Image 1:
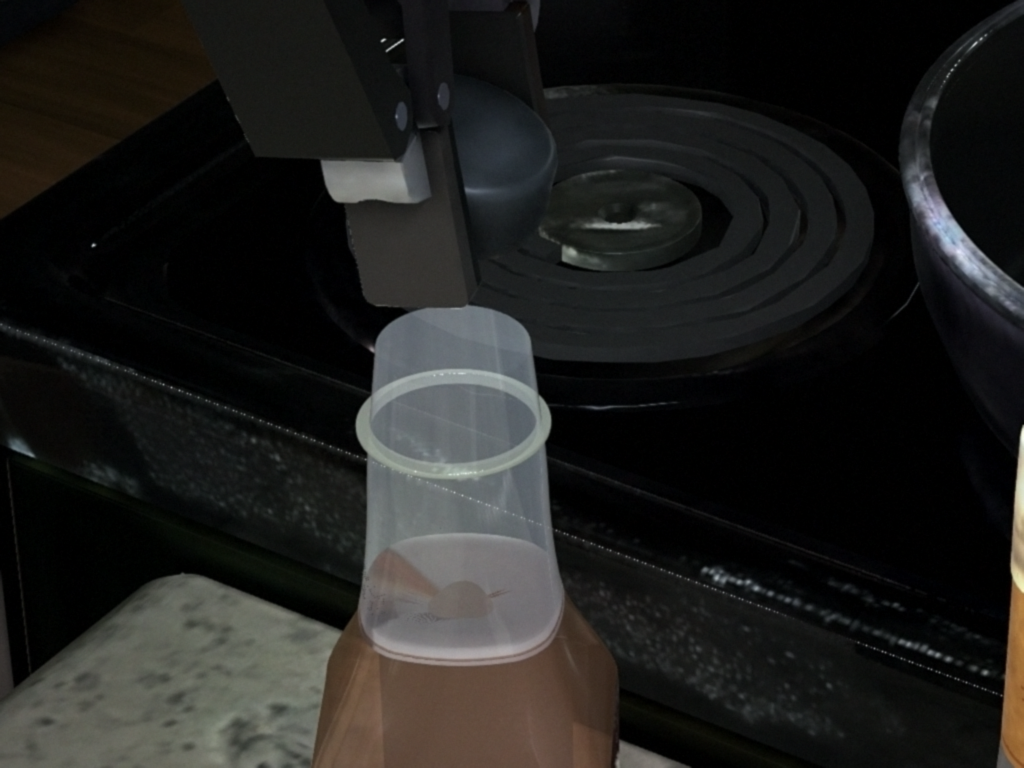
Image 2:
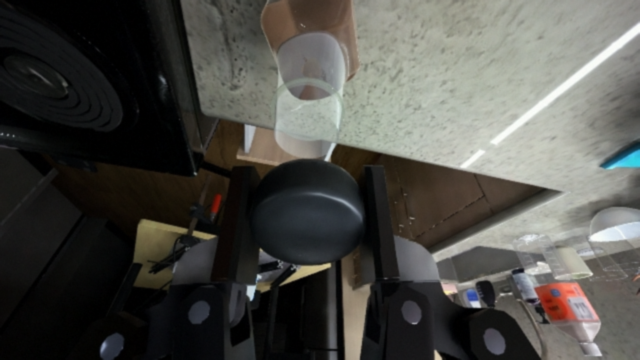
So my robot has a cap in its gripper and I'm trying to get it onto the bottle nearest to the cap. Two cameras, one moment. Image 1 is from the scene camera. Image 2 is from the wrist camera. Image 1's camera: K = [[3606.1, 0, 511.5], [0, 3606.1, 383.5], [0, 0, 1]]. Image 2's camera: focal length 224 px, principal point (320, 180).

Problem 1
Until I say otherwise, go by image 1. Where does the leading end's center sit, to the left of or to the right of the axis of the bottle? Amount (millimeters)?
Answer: 1 mm left
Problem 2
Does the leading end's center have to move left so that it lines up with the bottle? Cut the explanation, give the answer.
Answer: No
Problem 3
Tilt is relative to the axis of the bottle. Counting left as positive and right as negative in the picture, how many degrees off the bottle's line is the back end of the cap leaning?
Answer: -16°
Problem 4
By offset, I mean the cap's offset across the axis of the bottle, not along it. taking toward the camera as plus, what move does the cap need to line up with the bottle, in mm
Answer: -3 mm
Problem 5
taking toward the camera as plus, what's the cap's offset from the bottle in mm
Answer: +3 mm
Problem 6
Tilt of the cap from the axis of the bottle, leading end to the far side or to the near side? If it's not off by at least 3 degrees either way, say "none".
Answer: Far side
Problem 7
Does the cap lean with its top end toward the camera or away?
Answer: toward
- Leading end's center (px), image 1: (441, 195)
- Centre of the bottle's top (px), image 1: (453, 343)
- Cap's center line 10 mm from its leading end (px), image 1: (454, 154)
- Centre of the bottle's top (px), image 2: (306, 137)
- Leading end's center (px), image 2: (309, 201)
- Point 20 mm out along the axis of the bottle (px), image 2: (303, 170)
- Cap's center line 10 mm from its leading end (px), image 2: (308, 221)
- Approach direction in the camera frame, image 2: [0.02, -0.81, 0.59]
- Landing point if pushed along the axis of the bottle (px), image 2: (312, 138)
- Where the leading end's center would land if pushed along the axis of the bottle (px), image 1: (446, 350)
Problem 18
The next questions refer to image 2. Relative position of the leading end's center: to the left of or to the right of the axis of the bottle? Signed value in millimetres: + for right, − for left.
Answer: +3
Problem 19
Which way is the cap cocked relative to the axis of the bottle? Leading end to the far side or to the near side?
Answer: Far side
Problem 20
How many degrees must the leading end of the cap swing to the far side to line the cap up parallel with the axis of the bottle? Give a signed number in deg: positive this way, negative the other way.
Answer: -17
